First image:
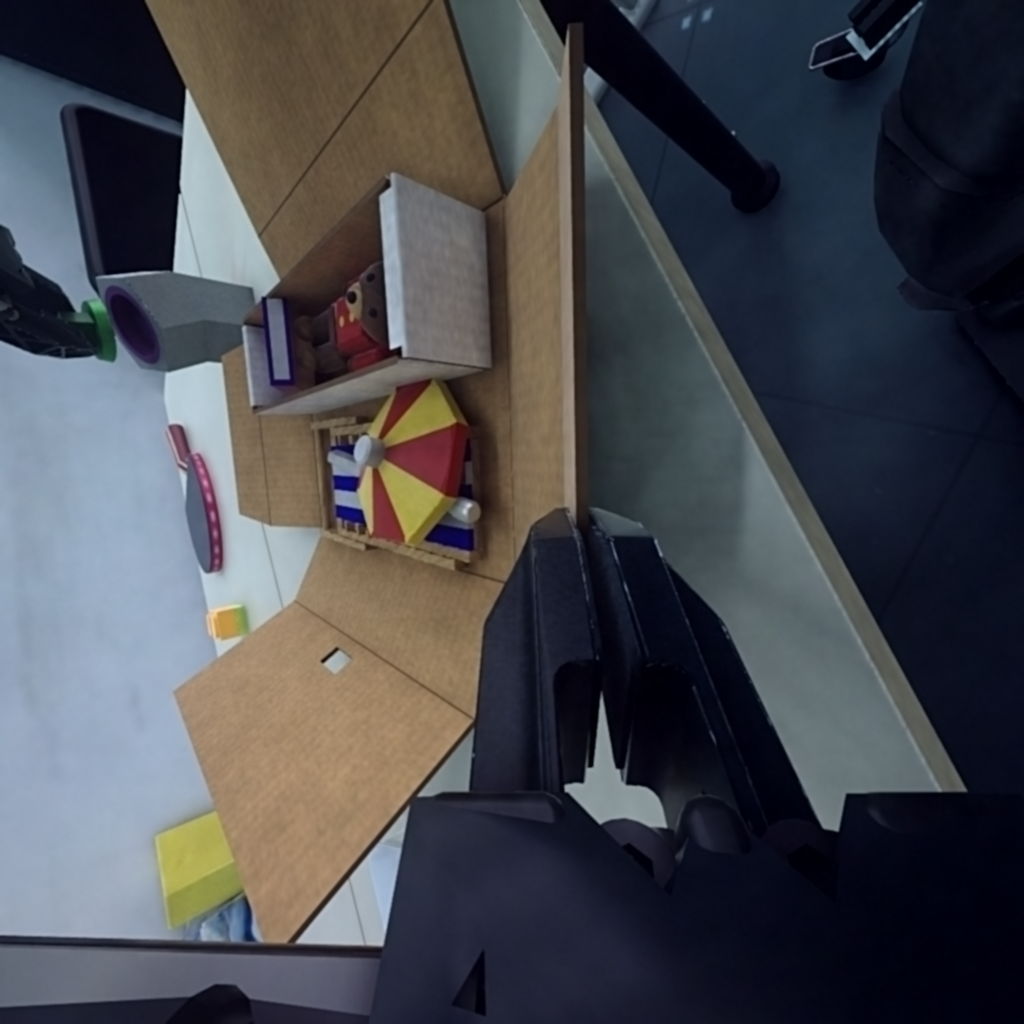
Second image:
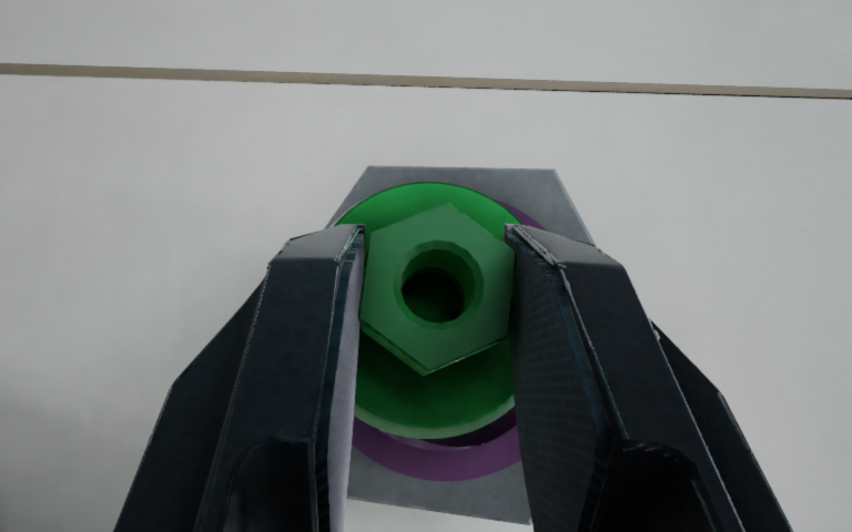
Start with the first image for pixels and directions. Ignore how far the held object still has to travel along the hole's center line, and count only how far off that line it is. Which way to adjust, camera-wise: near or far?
Near.
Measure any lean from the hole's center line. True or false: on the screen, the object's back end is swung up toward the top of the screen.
True
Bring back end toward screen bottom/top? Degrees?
Toward screen bottom, 15°
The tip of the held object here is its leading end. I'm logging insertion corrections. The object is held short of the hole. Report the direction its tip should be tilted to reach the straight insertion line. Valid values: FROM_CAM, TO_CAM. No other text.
FROM_CAM
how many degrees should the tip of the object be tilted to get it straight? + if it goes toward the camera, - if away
-8°
